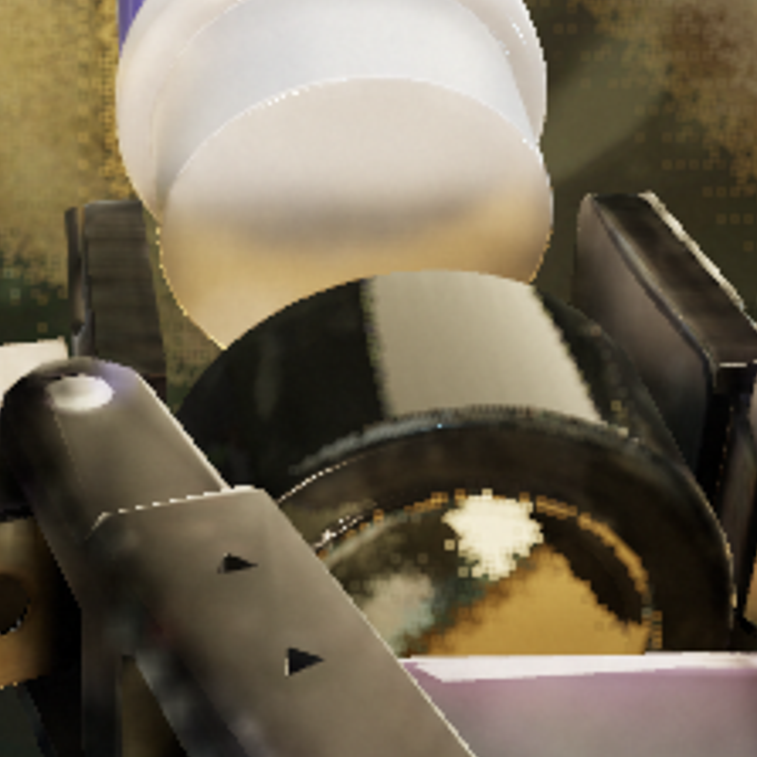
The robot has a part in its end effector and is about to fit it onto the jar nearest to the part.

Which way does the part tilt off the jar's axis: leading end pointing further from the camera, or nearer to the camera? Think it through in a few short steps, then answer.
Leading end at (406, 485)
20 mm back along its center line: (453, 643)
If it were straight, that would be at (446, 678)
The difference has a component of 28.5 px nearer to the camera
At about 7.39 px/mm, that's 28.5 / 7.39 = 3.9 mm
Its back end leans asin(3.9 / 20) = 11° that way, so its leading end points further from the camera
=> further
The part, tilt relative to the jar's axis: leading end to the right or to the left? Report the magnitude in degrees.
3° left
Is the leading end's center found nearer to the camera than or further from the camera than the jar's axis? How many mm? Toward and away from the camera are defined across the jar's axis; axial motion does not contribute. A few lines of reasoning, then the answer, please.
Leading end at (406, 485), jar at (355, 240)
Gap along the axis ≈ 25.6 mm
Pushed straight on, it lands at (365, 289)
Its miss has a component of 49.2 px further from the camera
Scale that way ≈ 7.51 px/mm
Offset = 49.2 / 7.51 = 6.6 mm
=> 6.6 mm further
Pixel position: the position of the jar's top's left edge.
(162, 281)
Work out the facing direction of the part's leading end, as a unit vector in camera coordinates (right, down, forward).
[-0.04, -0.50, 0.86]
